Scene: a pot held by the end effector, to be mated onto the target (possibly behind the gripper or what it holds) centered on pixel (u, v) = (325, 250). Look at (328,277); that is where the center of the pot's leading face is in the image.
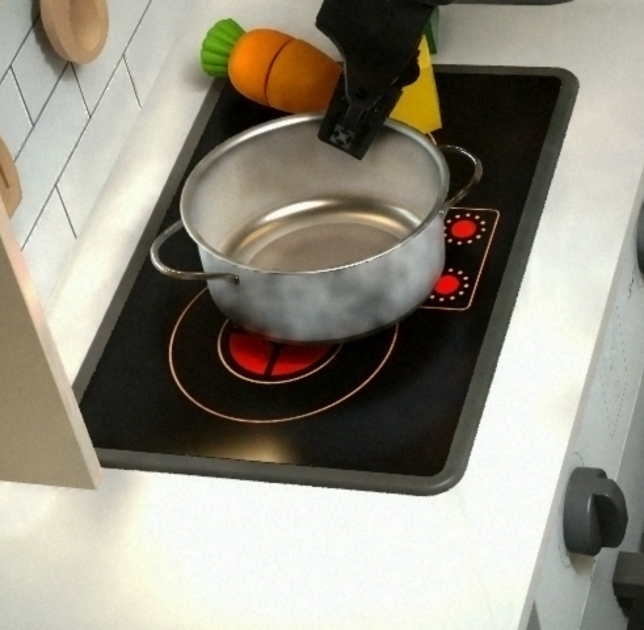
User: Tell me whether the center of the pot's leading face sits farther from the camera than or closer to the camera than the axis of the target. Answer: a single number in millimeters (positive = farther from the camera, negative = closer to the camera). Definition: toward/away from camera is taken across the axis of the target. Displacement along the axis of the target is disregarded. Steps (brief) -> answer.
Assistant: Lower end at (328,277), target at (325,250)
Gap along the axis ≈ 10.3 mm
Pushed straight on, it lands at (332,293)
Its miss has a component of 43.0 px closer to the camera
Scale that way ≈ 1.44 px/mm
Offset = 43.0 / 1.44 = 29.9 mm
Answer: -29.9
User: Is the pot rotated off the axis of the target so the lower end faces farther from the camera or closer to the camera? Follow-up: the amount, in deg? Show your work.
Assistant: If it were straight, the pot would be seen about 47° from end-on
It's seen about 52° from end-on
Its tail end leans 52 - 47 = 5° farther from the camera, so its lower end points closer to the camera
Answer: Closer, 5°
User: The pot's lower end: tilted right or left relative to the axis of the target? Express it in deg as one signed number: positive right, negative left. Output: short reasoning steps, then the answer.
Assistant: Lower end at (328,277)
50 mm back along its center line: (314,191)
If it were straight, that would be at (306,199)
The difference has a component of 9.5 px right
At about 2.22 px/mm, that's 9.5 / 2.22 = 4.3 mm
Its tail end leans asin(4.3 / 50) = 5° that way, so its lower end points left
Answer: -5
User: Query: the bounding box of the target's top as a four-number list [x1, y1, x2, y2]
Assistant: [59, 65, 564, 478]
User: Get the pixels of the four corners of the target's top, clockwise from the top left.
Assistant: (231,65), (564,75), (441,478), (59,444)
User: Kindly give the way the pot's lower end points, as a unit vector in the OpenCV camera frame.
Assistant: [0.12, 0.77, 0.63]
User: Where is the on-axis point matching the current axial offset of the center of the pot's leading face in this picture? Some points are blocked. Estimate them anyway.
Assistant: (321,235)
